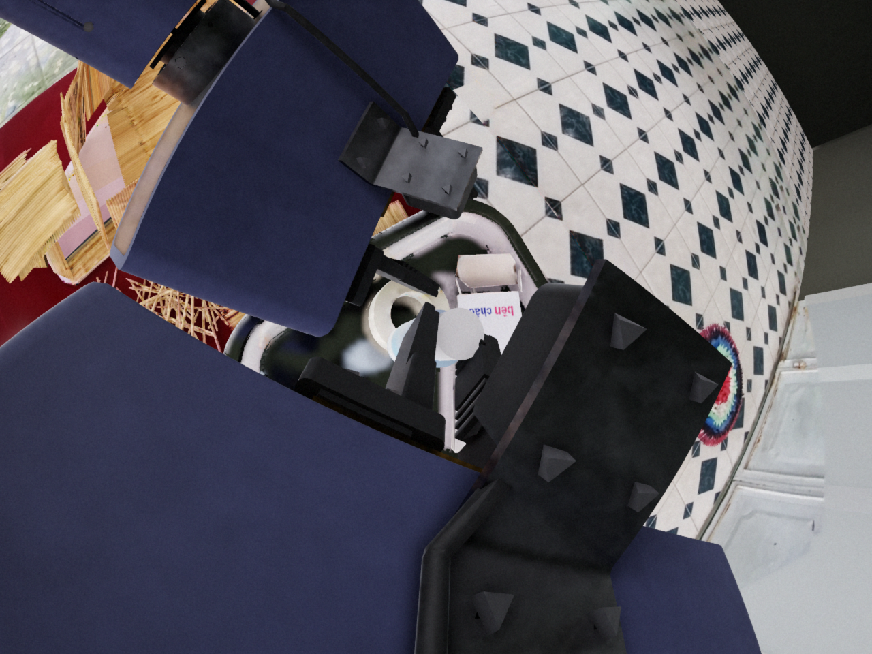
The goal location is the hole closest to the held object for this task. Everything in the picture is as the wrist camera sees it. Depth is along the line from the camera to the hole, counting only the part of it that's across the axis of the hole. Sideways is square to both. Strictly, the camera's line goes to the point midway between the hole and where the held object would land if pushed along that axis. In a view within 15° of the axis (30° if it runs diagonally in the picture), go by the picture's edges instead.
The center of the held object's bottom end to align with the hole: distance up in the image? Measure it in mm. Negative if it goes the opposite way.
15.6
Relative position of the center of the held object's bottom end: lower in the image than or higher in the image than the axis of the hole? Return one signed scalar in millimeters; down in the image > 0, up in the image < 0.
15.6
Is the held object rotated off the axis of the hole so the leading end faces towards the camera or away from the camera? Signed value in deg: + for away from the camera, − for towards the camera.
4
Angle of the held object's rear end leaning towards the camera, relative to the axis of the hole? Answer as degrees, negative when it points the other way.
4
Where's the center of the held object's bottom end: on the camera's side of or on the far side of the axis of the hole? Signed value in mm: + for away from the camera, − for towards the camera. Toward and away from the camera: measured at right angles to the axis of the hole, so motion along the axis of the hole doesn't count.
-16.7
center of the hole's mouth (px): [412, 313]
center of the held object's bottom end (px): [406, 345]
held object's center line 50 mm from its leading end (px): [431, 340]
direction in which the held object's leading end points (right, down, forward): [-0.27, 0.09, 0.96]
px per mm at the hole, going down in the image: 1.7
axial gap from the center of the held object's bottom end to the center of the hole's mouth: 20.9 mm
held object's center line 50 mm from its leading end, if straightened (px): [439, 337]
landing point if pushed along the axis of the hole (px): [396, 348]
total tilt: 4°
